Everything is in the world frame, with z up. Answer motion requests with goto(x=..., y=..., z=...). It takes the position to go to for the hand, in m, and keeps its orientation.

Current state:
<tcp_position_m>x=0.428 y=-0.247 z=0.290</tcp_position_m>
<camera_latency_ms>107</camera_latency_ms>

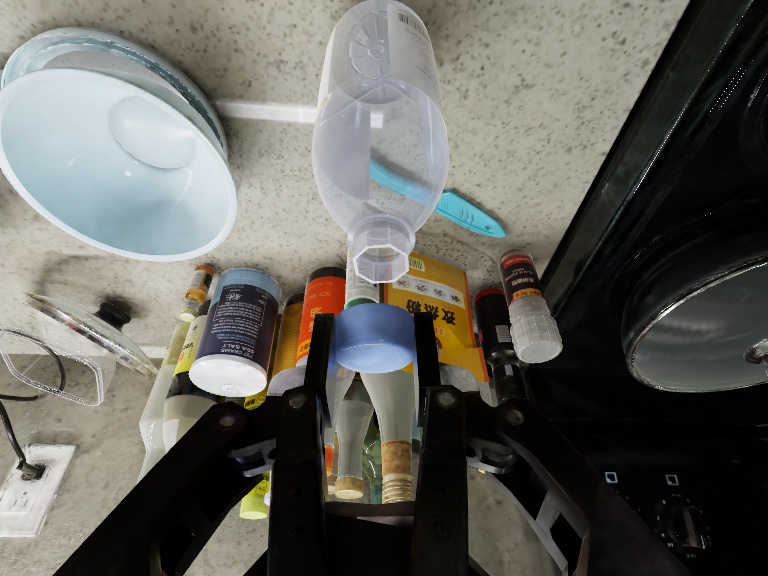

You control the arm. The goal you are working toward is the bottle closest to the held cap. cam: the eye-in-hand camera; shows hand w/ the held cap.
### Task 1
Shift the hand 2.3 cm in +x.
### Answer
goto(x=0.451, y=-0.247, z=0.290)

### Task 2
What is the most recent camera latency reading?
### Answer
107 ms
